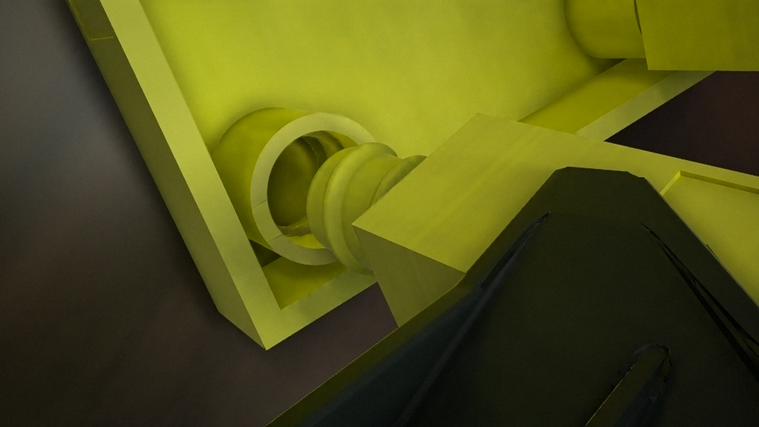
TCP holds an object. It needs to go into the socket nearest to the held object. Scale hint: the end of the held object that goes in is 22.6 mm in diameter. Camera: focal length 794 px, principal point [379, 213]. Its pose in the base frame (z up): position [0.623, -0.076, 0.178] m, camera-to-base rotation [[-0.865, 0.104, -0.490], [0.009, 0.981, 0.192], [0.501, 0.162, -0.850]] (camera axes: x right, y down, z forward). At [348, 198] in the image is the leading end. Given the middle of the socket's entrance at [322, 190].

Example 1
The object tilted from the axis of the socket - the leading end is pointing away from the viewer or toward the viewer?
toward
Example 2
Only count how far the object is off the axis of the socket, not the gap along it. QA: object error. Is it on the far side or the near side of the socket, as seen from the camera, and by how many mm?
Near side, 2.8 mm
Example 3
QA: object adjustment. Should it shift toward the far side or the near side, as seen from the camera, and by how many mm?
Far side, 2.8 mm
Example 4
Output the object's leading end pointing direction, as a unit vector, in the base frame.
[0.20, -0.13, -0.97]
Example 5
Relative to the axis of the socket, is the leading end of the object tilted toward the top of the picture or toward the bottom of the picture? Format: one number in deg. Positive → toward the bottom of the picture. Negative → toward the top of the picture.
-3
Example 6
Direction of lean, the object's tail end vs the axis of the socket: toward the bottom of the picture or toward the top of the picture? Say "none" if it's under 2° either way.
down
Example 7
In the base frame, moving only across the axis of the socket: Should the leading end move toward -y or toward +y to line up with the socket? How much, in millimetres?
+y, 0.9 mm
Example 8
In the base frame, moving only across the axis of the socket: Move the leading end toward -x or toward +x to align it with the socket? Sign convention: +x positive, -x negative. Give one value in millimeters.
-2.6
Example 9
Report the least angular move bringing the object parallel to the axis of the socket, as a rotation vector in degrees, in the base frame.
[7, 11, 0]
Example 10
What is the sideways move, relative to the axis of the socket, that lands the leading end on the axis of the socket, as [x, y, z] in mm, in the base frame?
[-2.6, 0.9, 0.0]
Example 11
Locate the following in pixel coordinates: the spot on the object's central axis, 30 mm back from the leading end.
[465, 244]
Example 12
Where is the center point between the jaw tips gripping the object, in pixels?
[675, 273]
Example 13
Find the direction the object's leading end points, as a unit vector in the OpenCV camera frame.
[-0.66, -0.26, 0.71]
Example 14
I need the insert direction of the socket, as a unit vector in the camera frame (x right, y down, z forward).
[-0.50, -0.16, 0.85]
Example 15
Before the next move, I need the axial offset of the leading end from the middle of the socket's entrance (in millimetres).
16.5 mm
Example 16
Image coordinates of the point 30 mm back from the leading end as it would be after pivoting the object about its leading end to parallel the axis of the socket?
[438, 226]
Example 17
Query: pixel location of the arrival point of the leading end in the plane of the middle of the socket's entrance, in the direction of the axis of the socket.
[311, 186]
